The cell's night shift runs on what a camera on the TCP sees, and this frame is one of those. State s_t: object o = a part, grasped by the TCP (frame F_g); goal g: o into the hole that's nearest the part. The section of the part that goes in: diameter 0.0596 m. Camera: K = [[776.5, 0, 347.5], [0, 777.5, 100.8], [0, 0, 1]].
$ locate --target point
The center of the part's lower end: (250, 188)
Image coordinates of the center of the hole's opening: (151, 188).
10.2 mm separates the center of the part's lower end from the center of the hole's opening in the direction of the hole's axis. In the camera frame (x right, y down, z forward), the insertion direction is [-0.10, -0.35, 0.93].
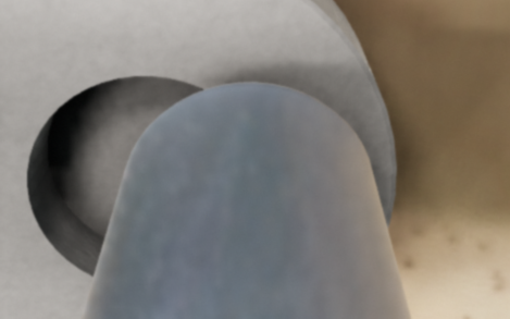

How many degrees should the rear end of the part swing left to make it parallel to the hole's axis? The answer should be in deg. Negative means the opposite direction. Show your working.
Leading end at (250, 188)
30 mm back along its center line: (250, 264)
If it were straight, that would be at (248, 253)
The difference has a component of 3.5 px right
At about 4.79 px/mm, that's 3.5 / 4.79 = 0.7 mm
Its rear end leans asin(0.7 / 30) = 1° that way, so its leading end points left
So: +1

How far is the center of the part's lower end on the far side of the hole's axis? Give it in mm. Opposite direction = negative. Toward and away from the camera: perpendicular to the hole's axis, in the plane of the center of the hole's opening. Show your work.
Leading end at (250, 188), hole at (151, 188)
Gap along the axis ≈ 10.2 mm
Pushed straight in, it lands at (251, 170)
Its miss has a component of 32.8 px towards the camera
Scale that way ≈ 3.53 px/mm
Offset = 32.8 / 3.53 = 9.3 mm
So: -9.3

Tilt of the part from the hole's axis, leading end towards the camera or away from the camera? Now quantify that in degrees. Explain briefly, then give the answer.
If it were straight, the part would be seen about 27° from end-on
It's seen about 32° from end-on
Its rear end leans 32 - 27 = 5° away from the camera, so its leading end points towards the camera
So: Towards, 5 degrees
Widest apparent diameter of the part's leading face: 240 px
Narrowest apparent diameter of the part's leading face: 203 px
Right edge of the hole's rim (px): (268, 205)
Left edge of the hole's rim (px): (27, 171)
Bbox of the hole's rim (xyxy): [27, 76, 270, 289]
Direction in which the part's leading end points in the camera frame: [-0.11, -0.43, 0.90]
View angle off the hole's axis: 28 degrees
